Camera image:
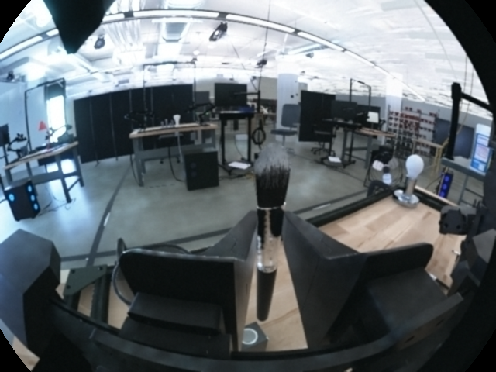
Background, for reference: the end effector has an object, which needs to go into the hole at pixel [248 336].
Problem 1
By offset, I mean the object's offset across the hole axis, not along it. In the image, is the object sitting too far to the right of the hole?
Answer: Yes

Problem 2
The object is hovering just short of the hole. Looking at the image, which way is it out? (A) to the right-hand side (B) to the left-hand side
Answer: A

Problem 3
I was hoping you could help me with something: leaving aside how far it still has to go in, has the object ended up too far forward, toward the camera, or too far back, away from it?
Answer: back
